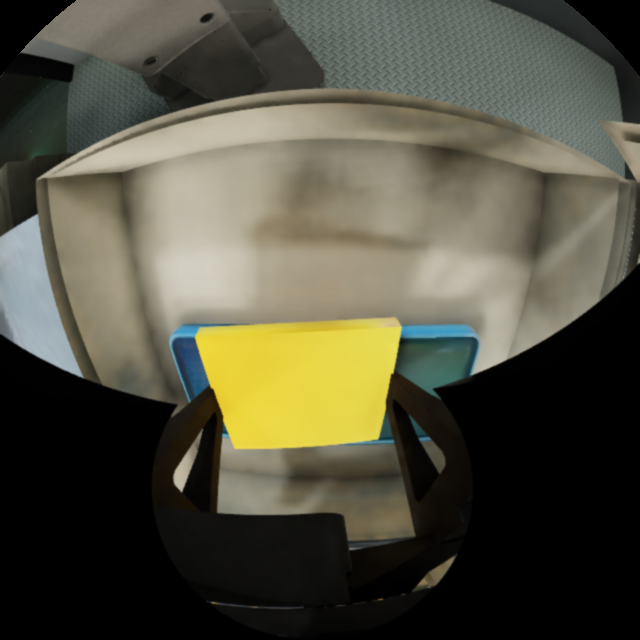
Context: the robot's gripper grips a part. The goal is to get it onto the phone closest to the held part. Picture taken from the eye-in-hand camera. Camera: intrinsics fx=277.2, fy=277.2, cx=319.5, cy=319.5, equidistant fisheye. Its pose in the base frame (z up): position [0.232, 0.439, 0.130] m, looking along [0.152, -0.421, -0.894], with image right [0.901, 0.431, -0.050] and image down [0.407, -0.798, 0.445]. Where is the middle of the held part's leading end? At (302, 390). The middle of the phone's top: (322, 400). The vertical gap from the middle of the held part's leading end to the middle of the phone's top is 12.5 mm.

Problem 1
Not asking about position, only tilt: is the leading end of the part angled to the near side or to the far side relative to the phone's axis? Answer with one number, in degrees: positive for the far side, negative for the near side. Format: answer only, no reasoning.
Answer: -3

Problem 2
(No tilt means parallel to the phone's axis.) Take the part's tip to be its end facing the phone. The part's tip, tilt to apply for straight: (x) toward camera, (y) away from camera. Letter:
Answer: y

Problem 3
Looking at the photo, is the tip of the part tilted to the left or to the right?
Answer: To the left.

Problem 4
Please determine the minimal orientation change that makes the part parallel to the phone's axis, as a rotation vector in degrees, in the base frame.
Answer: [0, -9, 0]

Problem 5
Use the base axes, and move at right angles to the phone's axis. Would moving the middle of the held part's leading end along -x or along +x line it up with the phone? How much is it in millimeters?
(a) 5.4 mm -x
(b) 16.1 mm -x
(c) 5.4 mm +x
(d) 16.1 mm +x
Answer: d

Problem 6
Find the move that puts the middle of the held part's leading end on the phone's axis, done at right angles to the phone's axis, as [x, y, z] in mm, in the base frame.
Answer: [16.1, -12.3, 0.0]

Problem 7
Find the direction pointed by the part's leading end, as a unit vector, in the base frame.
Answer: [-0.15, 0.00, -0.99]

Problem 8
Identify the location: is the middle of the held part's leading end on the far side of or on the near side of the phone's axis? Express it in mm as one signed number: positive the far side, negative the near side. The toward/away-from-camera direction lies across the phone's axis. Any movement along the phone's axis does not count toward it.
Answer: -17.1

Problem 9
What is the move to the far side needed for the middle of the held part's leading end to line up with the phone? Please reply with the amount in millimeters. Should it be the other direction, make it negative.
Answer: 17.1
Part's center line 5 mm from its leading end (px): (302, 397)
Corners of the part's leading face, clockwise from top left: (200, 327), (395, 316), (375, 429), (236, 438)
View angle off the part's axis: 45 degrees
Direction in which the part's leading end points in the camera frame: [-0.09, -0.50, 0.86]
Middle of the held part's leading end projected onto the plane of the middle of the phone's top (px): (304, 374)
